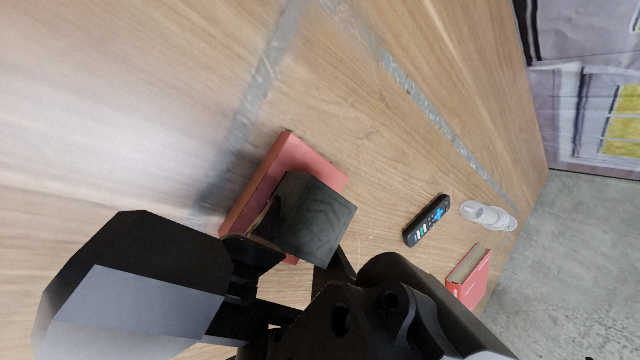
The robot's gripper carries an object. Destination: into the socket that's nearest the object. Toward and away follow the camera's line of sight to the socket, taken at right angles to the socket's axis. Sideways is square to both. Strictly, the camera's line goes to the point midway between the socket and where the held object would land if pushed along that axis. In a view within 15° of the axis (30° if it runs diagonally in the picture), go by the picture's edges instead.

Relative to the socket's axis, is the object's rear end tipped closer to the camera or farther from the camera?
closer
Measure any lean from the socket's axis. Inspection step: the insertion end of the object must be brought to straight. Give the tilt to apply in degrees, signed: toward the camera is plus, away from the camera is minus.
9°
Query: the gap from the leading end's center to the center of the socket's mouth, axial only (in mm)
7.7 mm
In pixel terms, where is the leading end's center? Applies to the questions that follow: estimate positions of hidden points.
[293, 208]
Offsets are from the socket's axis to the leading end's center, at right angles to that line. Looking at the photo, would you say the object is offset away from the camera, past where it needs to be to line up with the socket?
No
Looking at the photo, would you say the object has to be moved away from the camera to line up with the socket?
Yes
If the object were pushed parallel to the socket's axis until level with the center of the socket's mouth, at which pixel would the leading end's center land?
[290, 206]
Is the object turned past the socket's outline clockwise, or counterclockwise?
clockwise
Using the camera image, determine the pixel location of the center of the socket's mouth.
[292, 208]
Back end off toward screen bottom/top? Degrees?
Toward screen top, 5°
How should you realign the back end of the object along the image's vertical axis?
Tilt it down
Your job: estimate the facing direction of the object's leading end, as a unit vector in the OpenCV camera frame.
[-0.48, -0.09, 0.87]
